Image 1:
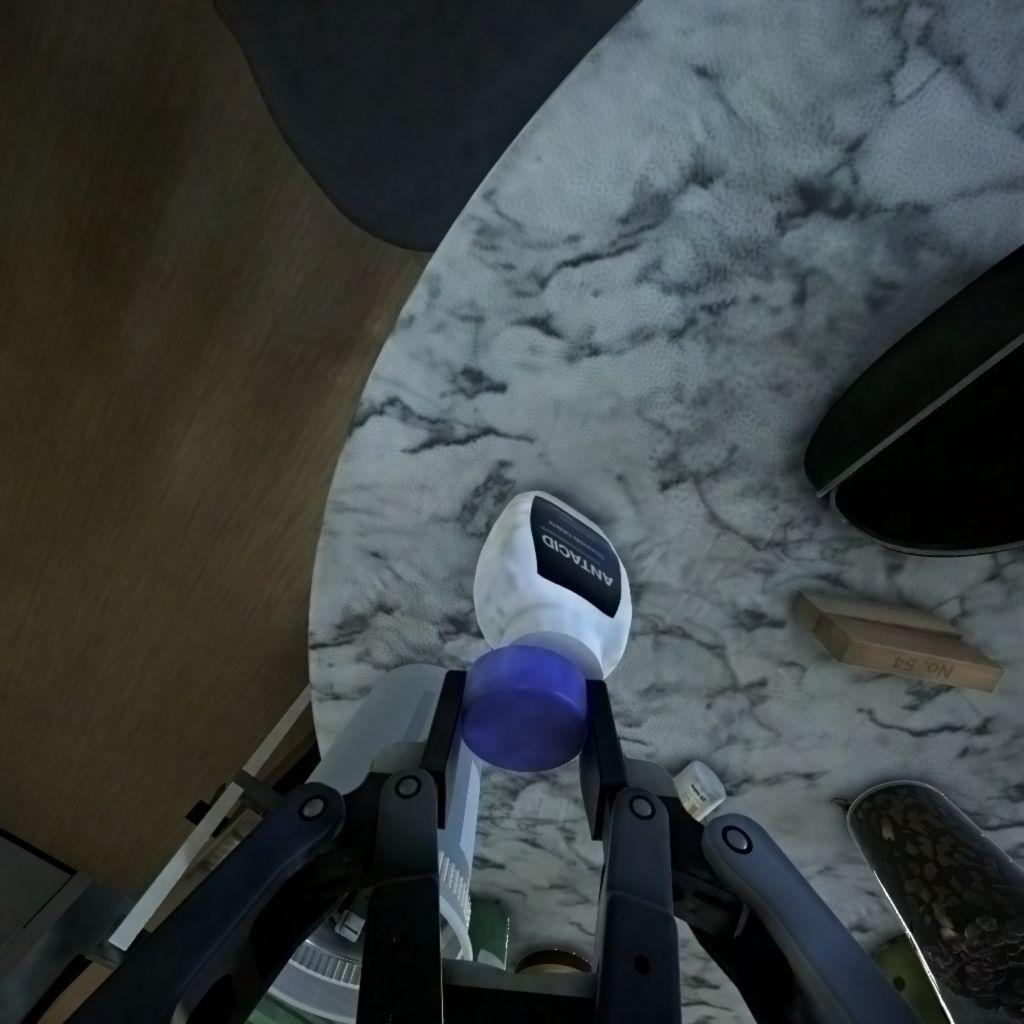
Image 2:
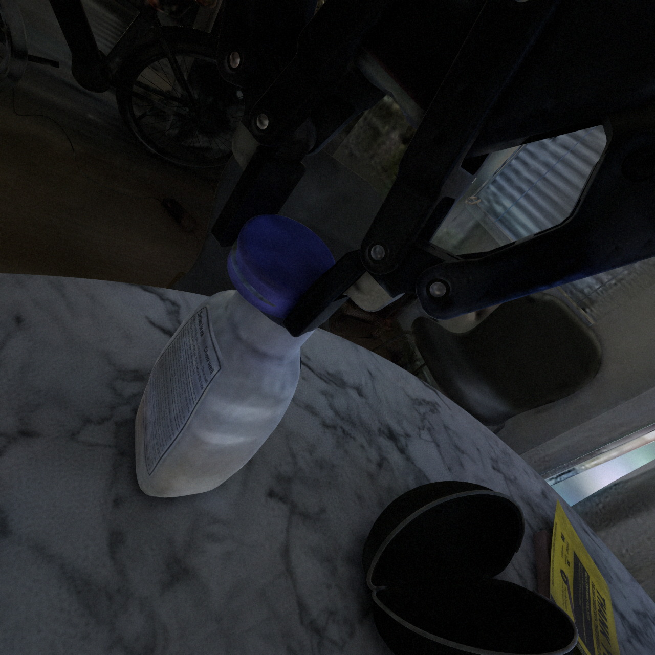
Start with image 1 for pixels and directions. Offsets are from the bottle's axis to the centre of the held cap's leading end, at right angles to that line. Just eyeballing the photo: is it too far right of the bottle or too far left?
It's too far left.

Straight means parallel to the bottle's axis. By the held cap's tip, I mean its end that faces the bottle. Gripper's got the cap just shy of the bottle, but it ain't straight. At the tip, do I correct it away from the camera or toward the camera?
Away

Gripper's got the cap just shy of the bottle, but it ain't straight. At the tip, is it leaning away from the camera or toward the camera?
Toward

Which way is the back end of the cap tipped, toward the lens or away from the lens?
Away from the lens

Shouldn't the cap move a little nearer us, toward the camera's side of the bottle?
Yes

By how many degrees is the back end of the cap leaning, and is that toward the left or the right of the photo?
3°, toward the right.
